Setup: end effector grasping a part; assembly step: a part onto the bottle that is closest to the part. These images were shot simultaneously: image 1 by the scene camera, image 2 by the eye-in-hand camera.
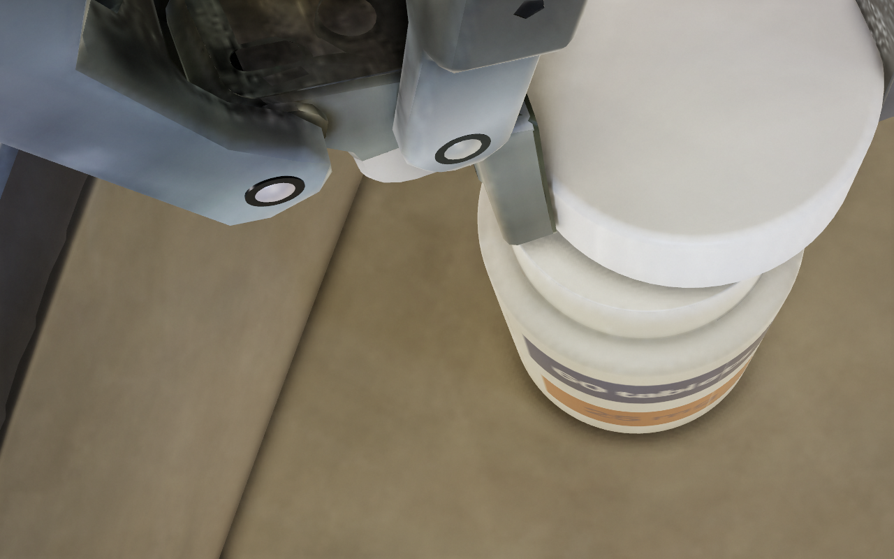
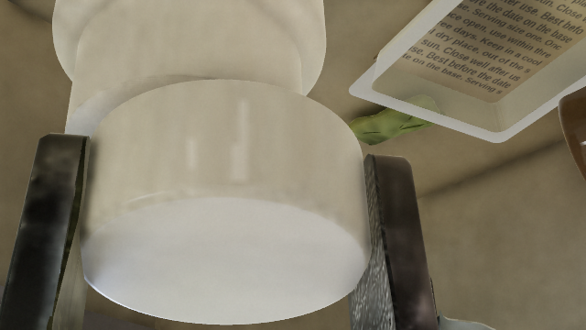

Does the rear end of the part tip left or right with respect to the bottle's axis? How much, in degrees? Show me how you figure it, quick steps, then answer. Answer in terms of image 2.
Leading end at [228, 169]
10 mm back along its center line: [227, 221]
If it were straight, that would be at [227, 222]
The difference has a component of 0.5 px left
At about 6.28 px/mm, that's 0.5 / 6.28 = 0.1 mm
Its rear end leans asin(0.1 / 10) = 1° that way, so its leading end points right
Answer: Left, 1 degree
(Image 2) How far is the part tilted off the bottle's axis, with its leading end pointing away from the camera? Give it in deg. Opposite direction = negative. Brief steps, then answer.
If it were straight, the part would be seen about 58° from end-on
It's seen about 57° from end-on
Its rear end leans 58 - 57 = 1° toward the camera, so its leading end points away from the camera
Answer: +1
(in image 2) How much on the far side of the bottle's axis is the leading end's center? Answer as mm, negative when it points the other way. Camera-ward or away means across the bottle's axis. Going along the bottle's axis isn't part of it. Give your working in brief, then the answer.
Image 2: leading end at [228, 169], bottle at [188, 152]
Image 1: leading end at [685, 126], bottle at [643, 168]
Let g be the gap along the axis, d the offset away from image 2's camera, and s the offset to the right in image 2
s ≈ 6.8 mm
In image 2 it looks 2.4 mm out along the axis: 0.84 g + 0.54 d - 0.02 s = 2.4
In image 1 it looks 5.9 mm out along the axis: 0.34 g - 0.85 d + 0.4 s = 5.9
Solving: g = 4.3 mm, d = -2.0 mm
Answer: -2.0
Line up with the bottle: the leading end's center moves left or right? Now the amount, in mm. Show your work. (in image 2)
Leading end at [228, 169], bottle at [188, 152]
Gap along the axis ≈ 4.3 mm
Pushed straight on, it lands at [228, 147]
Its miss has a component of 40.0 px right
Scale that way ≈ 5.87 px/mm
Offset = 40.0 / 5.87 = 6.8 mm
Answer: Left, 6.8 mm
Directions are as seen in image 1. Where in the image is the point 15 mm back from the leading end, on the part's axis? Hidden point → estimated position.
[689, 79]
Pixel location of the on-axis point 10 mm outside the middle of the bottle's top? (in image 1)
[645, 142]
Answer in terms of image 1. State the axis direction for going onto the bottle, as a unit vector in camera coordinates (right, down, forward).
[0.13, 0.25, 0.96]
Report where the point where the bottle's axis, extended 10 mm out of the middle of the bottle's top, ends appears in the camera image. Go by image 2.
[185, 204]
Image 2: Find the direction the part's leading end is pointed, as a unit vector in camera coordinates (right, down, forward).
[-0.03, -0.83, 0.56]
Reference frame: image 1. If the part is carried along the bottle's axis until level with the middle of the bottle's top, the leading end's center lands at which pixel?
[683, 138]
